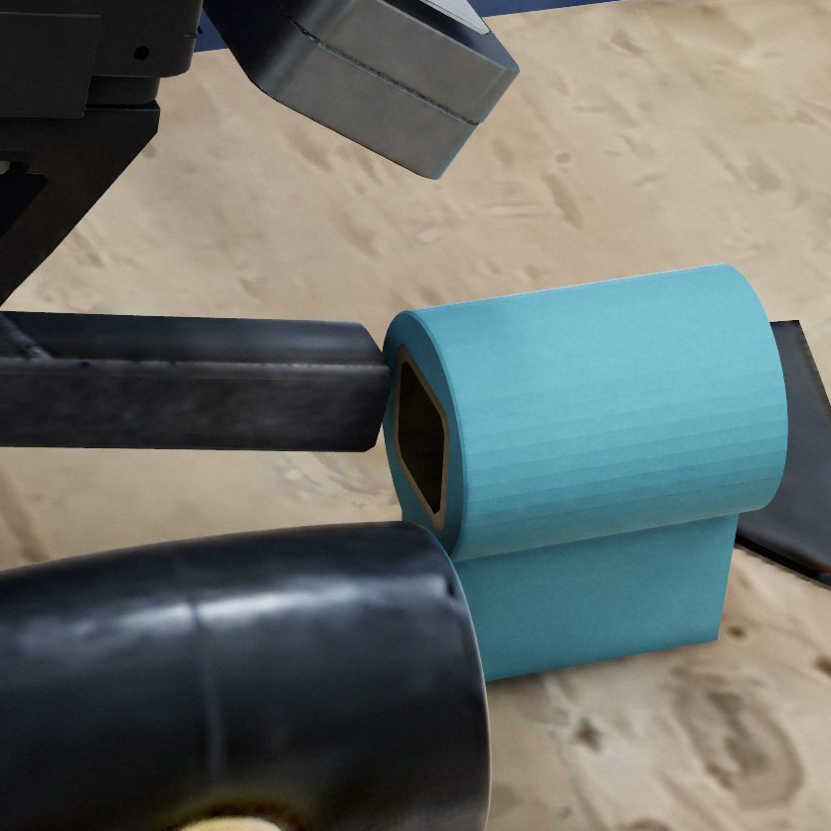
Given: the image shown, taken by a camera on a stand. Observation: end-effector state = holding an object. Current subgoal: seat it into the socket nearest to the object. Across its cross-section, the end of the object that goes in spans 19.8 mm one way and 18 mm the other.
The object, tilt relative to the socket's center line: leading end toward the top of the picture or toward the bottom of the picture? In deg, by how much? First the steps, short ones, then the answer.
Leading end at x=368, y=387
50 mm back along its center line: x=101, y=382
If it were straight, that would be at x=95, y=429
The difference has a component of 45.2 px toward the top of the picture
At about 5.8 px/mm, that's 45.2 / 5.8 = 7.8 mm
Its back end leans asin(7.8 / 50) = 9° that way, so its leading end points toward the bottom of the picture
Answer: 9° down
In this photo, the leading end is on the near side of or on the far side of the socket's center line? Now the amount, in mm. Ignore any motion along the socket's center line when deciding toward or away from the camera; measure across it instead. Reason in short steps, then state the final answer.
Leading end at x=368, y=387, socket at x=420, y=437
Gap along the axis ≈ 4.9 mm
Pushed straight in, it lands at x=394, y=382
Its miss has a component of 16.9 px to the far side
Scale that way ≈ 1.68 px/mm
Offset = 16.9 / 1.68 = 10.1 mm
Answer: 10.1 mm to the far side
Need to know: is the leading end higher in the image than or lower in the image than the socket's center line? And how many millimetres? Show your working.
Leading end at x=368, y=387, socket at x=420, y=437
Gap along the axis ≈ 4.9 mm
Pushed straight in, it lands at x=394, y=382
Its miss has a component of 57.8 px toward the top of the picture
Scale that way ≈ 5.68 px/mm
Offset = 57.8 / 5.68 = 10.2 mm
Answer: 10.2 mm higher
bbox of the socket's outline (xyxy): [396, 352, 445, 523]
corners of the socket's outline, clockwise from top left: x=402, y=352, x=445, y=424, x=439, y=523, x=396, y=449
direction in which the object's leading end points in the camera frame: [0.91, 0.00, 0.40]
